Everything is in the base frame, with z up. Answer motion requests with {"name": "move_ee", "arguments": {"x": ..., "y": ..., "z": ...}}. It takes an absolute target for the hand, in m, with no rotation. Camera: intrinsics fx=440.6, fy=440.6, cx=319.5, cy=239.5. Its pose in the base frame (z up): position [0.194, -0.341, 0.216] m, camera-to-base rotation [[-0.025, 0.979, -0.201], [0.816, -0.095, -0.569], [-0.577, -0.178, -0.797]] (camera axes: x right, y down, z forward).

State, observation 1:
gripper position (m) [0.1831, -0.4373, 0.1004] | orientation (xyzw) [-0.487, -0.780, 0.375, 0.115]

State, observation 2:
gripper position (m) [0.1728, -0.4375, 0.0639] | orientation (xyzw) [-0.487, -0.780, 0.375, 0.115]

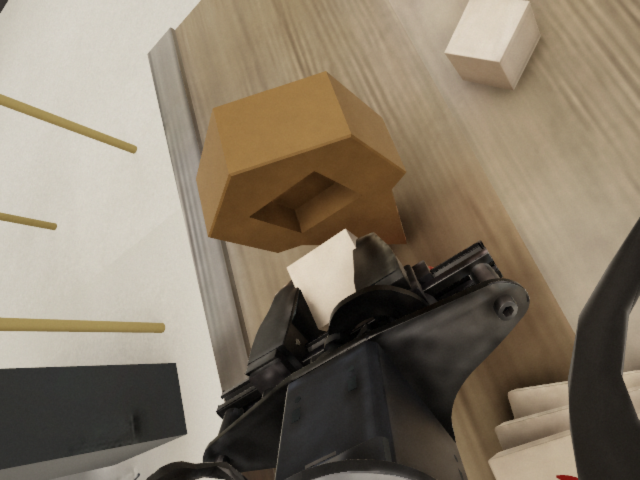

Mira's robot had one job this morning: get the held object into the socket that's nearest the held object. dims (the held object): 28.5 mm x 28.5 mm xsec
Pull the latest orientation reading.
[-0.487, -0.780, 0.375, 0.115]
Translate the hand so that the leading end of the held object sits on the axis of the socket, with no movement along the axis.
{"name": "move_ee", "arguments": {"x": 0.1693, "y": -0.4288, "z": 0.0852}}
